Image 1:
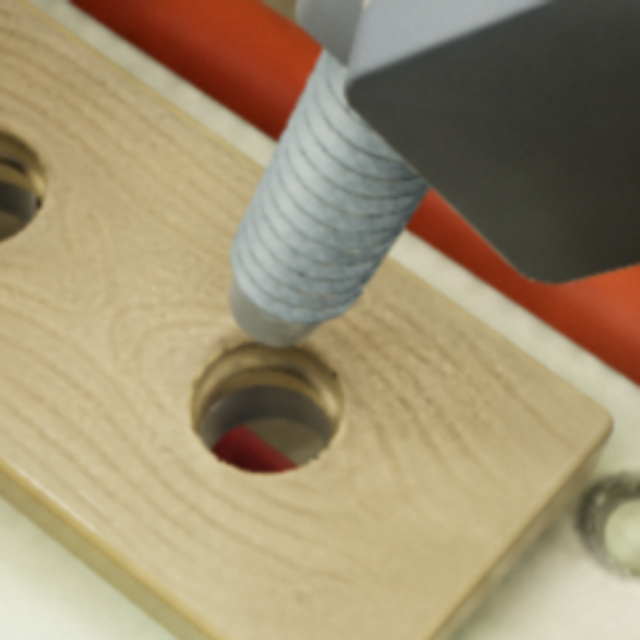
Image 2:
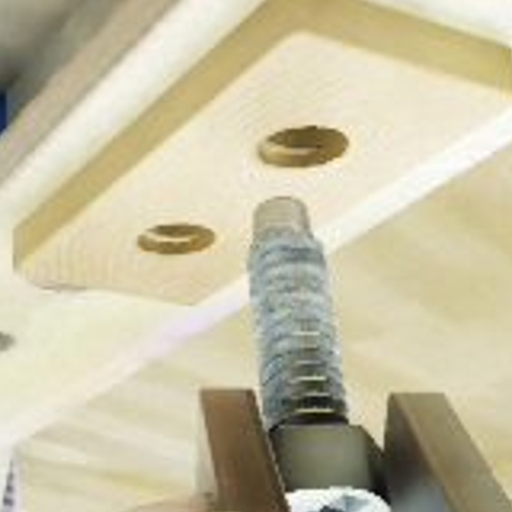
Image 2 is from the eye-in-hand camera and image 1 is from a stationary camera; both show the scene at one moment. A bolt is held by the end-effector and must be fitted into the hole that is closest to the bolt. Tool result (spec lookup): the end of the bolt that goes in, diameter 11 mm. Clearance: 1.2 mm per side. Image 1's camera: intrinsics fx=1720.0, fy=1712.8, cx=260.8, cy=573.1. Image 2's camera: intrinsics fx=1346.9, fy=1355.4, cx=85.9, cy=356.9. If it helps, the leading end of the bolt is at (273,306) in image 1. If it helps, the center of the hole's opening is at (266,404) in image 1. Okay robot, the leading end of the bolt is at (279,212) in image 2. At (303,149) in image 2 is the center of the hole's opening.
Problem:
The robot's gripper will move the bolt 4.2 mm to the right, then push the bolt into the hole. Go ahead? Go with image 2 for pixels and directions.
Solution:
No. Tilt the bolt's rear end 3° to the left and 15° further from the camera, pivoting on its leading end. Then make that move, and slide it straight in.
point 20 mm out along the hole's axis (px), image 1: (266,287)
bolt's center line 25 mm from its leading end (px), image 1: (362,148)
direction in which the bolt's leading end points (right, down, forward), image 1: [-0.25, 0.31, 0.92]
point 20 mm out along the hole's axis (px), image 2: (313,273)
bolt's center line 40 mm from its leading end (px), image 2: (309,448)
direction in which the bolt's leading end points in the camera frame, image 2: [-0.02, -0.83, 0.56]
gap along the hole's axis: 10.2 mm
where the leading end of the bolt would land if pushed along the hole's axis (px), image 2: (275,150)
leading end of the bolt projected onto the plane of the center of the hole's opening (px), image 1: (273,364)
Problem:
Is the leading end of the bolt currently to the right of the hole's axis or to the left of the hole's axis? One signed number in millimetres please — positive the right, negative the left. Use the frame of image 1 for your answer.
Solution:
0.6
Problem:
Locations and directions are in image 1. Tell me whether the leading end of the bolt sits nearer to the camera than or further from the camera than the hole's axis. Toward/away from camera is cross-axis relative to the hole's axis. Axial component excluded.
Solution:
further
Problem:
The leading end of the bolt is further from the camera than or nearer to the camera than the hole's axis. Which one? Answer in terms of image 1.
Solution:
further
